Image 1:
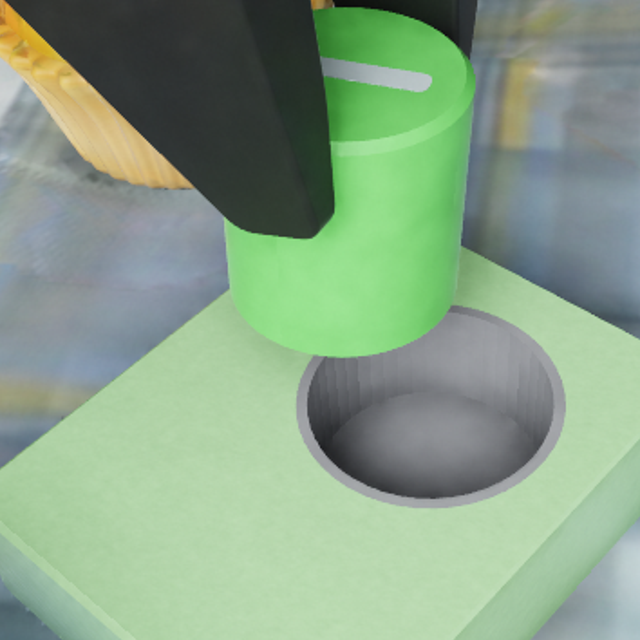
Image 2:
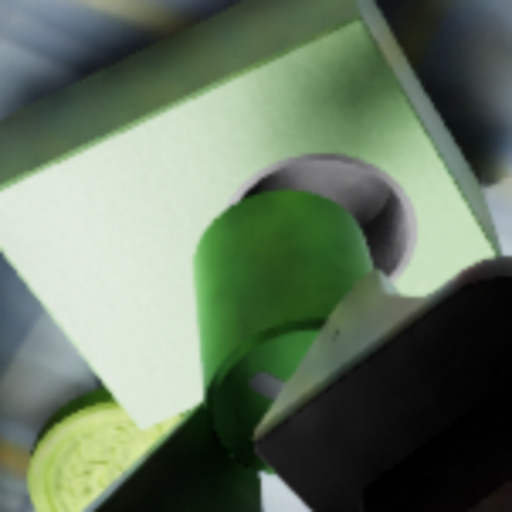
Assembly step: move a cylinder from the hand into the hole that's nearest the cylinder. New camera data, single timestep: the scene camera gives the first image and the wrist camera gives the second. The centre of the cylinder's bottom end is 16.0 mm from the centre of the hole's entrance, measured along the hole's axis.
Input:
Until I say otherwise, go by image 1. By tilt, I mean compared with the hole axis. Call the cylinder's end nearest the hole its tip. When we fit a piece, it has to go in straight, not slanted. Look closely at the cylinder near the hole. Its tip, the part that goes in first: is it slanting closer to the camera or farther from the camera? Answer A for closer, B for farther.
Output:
A

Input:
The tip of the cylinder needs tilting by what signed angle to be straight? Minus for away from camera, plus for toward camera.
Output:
-2.6°

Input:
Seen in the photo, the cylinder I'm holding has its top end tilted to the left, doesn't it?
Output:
No

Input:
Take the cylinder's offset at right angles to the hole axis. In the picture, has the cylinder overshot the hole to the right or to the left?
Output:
It has overshot to the left.

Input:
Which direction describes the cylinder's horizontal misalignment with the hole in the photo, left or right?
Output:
Left

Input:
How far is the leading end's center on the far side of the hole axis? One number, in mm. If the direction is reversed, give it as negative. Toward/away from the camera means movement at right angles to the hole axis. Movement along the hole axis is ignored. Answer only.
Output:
6.0

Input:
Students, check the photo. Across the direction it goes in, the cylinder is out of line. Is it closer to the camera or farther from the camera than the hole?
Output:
Farther
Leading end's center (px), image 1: (342, 283)
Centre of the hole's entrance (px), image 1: (429, 398)
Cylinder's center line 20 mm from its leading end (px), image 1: (343, 148)
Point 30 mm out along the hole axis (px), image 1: (427, 224)
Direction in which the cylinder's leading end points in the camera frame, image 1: [0.03, 0.68, 0.73]
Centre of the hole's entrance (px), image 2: (318, 236)
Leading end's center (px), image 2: (279, 259)
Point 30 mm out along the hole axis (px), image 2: (333, 369)
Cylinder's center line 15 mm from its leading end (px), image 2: (292, 327)
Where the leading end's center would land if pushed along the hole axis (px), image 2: (274, 195)
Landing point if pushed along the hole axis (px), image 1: (350, 368)
